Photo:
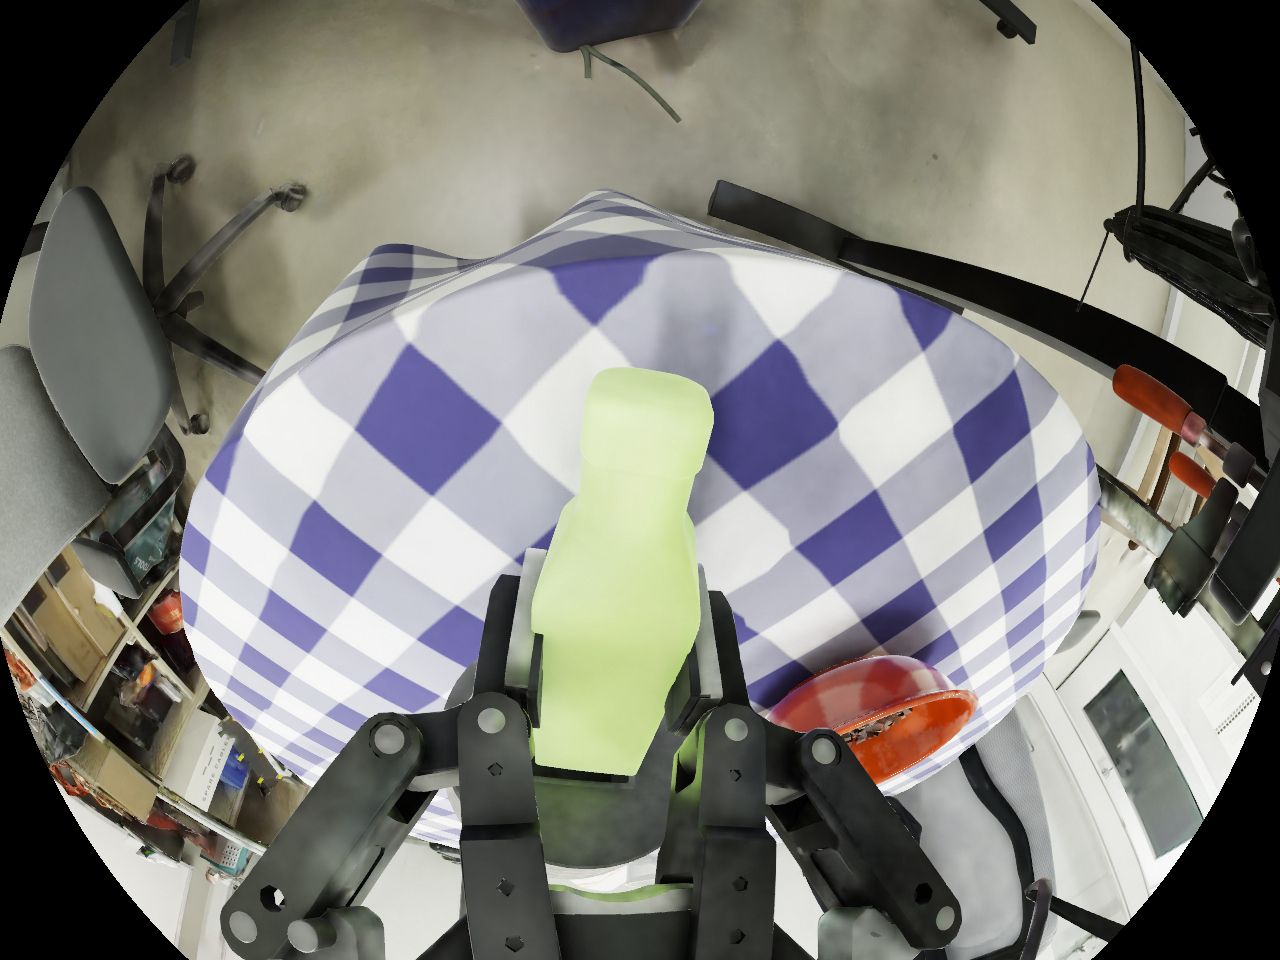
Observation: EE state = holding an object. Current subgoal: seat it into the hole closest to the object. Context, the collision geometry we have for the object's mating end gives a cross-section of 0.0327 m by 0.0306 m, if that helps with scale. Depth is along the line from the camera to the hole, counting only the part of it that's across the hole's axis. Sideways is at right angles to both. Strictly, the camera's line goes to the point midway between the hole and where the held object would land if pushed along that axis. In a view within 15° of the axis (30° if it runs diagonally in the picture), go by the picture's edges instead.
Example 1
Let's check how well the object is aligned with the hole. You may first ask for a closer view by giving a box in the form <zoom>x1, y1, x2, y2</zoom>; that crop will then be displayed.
<zoom>450, 470, 840, 860</zoom>
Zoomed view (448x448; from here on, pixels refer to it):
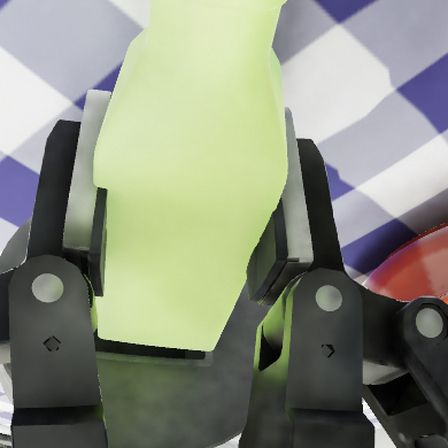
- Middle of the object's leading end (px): (159, 303)
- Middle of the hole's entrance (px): (148, 308)
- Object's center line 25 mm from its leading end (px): (167, 262)
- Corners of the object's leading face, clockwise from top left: (114, 255), (213, 268), (210, 353), (99, 339)
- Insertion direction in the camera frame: [-0.32, 0.81, 0.50]
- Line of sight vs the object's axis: 26 degrees
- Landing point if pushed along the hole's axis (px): (155, 310)
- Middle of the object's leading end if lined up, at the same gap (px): (152, 300)
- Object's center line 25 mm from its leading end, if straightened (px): (182, 264)
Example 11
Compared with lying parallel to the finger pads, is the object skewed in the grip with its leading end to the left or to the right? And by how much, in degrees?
1 degree right
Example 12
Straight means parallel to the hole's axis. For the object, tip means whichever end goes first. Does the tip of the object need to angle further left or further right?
Further left
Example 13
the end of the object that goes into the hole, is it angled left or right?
right
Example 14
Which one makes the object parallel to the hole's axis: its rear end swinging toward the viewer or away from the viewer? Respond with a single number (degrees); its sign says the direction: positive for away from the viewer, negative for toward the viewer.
4
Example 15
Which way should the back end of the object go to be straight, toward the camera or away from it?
Away from the camera, by 4°.
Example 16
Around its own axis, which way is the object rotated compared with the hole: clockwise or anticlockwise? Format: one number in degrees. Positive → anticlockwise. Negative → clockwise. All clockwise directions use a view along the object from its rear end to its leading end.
-6
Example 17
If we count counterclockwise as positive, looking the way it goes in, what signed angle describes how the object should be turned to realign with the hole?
6°
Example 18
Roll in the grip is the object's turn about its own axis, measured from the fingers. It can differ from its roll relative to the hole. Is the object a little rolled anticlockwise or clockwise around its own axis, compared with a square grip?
Clockwise
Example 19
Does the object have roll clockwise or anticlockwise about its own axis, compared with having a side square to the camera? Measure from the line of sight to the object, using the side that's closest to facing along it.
Anticlockwise
